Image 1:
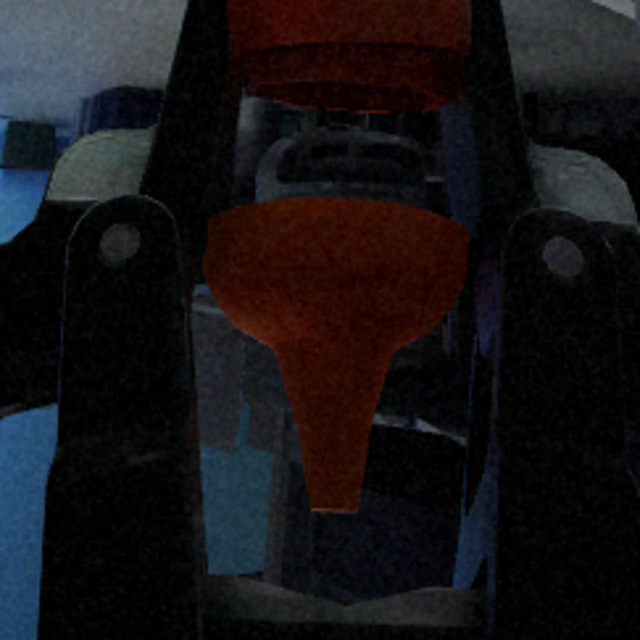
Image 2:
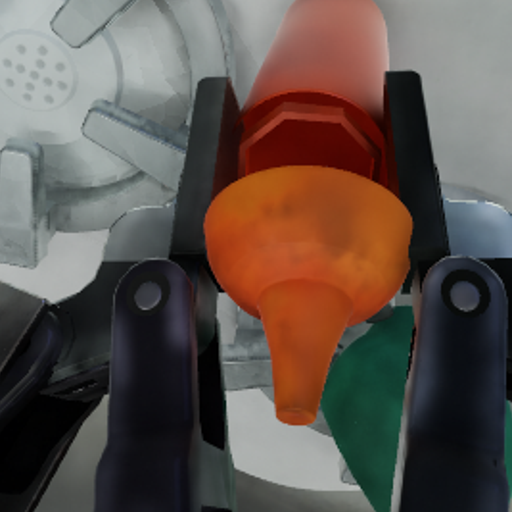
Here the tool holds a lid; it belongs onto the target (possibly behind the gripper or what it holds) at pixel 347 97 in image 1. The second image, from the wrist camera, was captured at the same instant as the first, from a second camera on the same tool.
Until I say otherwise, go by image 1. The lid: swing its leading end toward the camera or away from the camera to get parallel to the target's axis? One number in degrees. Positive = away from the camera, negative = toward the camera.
-16
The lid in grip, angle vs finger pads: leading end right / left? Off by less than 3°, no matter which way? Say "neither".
neither
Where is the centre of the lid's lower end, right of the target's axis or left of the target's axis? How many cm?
left, 0.1 cm
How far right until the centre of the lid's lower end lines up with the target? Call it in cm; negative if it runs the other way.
0.1
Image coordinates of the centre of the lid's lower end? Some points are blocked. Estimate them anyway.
(335,237)
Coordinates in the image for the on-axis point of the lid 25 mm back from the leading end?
(324,466)
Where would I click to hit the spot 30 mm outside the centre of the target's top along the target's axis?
(333,340)
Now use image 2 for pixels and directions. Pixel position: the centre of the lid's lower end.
(308,235)
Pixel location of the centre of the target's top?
(308,177)
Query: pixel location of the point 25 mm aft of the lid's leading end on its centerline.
(306,386)
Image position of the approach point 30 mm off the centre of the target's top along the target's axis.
(302,284)
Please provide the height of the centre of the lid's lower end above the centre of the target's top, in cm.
1.8 cm
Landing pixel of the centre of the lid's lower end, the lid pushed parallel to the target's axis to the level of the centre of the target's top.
(311,178)
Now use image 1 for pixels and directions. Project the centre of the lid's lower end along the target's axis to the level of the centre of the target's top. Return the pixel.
(342,96)
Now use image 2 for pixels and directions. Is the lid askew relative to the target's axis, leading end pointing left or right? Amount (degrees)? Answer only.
left, 1°
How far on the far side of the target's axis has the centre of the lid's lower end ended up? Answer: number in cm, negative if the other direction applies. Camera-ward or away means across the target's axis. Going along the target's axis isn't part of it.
0.0
